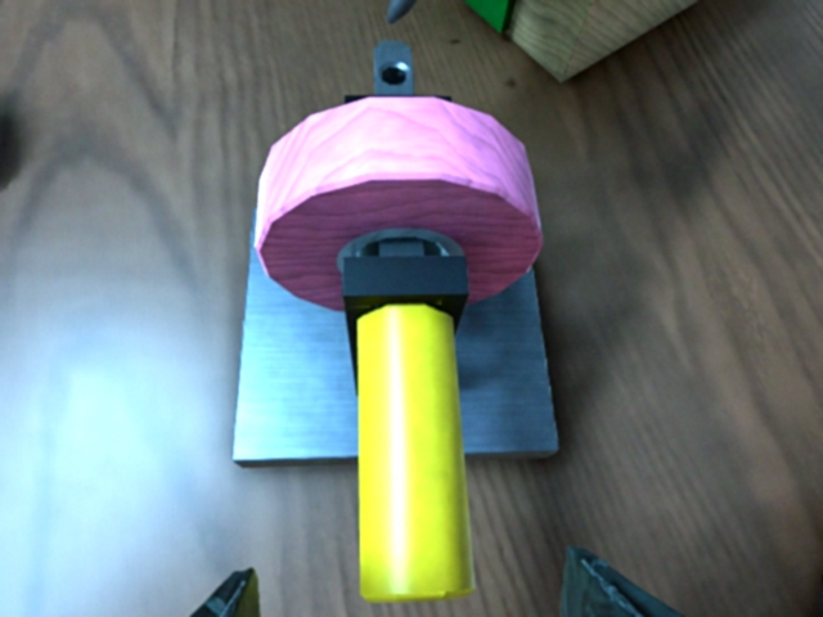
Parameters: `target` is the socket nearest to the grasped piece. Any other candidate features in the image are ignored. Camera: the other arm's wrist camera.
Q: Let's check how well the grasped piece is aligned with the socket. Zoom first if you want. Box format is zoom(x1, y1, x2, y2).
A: zoom(320, 0, 450, 130)
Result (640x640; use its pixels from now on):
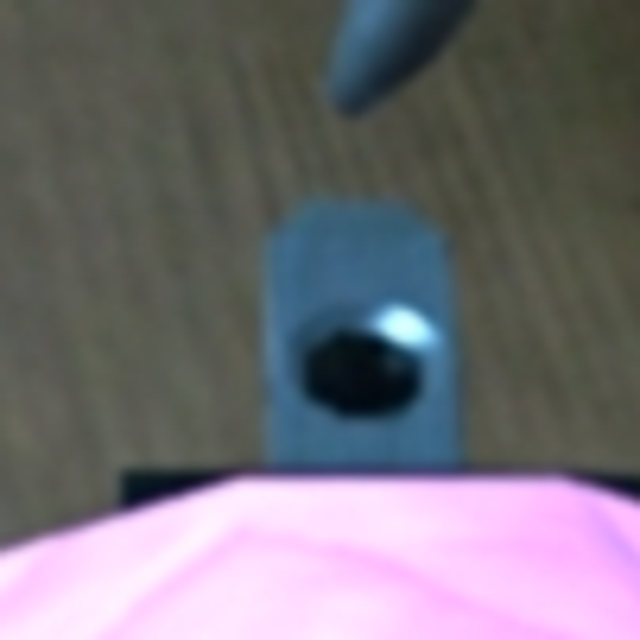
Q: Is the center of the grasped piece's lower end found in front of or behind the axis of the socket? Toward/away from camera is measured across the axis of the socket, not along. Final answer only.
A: behind
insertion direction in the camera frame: [-0.05, 0.41, 0.91]
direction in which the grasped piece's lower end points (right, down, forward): [-0.52, 0.33, 0.79]
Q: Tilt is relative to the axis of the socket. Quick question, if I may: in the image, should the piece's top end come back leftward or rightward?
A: It should come back 28° leftward.
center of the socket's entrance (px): [364, 361]
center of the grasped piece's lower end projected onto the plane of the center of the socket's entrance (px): [339, 310]
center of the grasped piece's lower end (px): [343, 102]
